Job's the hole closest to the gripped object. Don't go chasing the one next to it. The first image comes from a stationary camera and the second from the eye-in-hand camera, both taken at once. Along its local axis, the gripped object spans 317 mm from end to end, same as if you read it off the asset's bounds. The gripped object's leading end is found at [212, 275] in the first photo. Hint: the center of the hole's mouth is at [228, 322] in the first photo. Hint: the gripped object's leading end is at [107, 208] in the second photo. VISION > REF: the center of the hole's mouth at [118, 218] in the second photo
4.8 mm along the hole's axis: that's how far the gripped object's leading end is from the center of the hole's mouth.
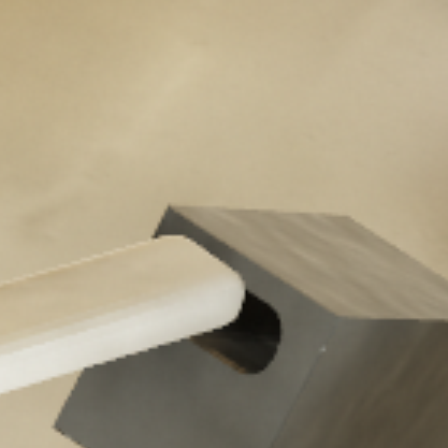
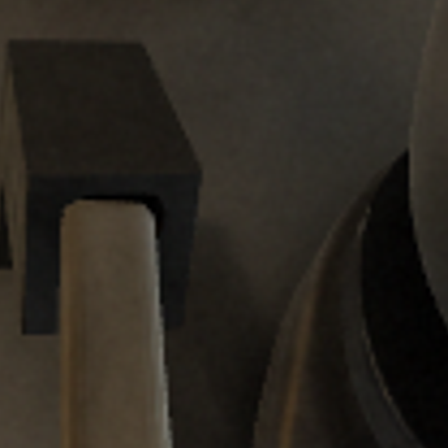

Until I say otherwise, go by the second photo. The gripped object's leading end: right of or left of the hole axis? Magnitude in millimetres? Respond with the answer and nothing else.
1.4 mm left

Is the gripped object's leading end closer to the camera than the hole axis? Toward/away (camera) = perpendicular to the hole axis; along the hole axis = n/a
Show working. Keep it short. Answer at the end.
The second photo: leading end at [107, 208], hole at [118, 218]
The first photo: leading end at [212, 275], hole at [228, 322]
Let g be the gap along the axis, d the offset away from the second photo's camera, and s the offset to the right in the second photo
s ≈ -1.4 mm
In the second photo it looks -2.2 mm out along the axis: 0.57 g + 0.82 d + 0.01 s = -2.2
In the first photo it looks -6.1 mm across the axis (down is positive): 0.98 d + 0.19 s = -6.1
Solving: g = 4.7 mm, d = -6.0 mm
Answer: yes

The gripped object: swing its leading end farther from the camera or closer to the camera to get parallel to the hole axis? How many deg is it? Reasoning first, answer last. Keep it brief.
If it were straight, the gripped object would be seen about 34° from end-on
It's seen about 51° from end-on
Its back end leans 51 - 34 = 17° farther from the camera, so its leading end points closer to the camera
Answer: 17 deg farther
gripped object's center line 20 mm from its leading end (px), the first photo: [113, 307]
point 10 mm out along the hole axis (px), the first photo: [194, 320]
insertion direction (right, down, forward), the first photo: [0.42, 0.01, 0.91]
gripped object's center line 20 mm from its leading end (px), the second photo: [110, 311]
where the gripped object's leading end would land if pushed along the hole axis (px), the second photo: [102, 193]
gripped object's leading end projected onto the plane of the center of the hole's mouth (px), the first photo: [228, 275]

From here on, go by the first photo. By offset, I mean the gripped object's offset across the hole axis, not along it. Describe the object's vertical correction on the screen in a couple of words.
Move it down

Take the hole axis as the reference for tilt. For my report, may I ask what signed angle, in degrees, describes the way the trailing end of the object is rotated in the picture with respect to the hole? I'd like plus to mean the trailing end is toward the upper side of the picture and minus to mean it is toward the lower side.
-14°

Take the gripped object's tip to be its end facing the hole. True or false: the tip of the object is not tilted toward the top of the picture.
False
